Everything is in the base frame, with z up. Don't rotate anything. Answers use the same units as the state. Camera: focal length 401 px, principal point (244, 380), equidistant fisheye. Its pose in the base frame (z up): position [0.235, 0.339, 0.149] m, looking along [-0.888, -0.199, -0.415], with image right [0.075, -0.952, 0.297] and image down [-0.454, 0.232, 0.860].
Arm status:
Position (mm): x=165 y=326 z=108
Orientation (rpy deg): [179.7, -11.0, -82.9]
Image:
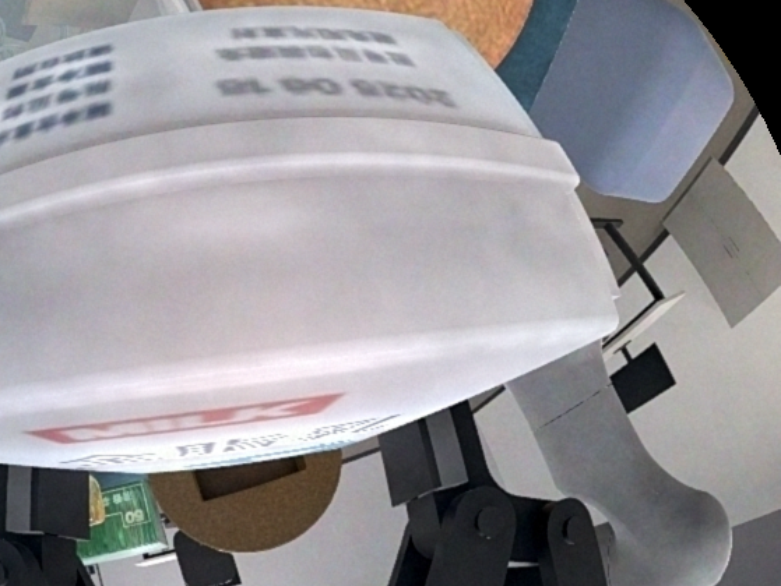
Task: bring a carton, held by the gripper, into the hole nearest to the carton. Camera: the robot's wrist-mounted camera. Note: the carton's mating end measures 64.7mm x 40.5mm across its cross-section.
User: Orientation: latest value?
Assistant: [179.7, -11.0, -82.9]
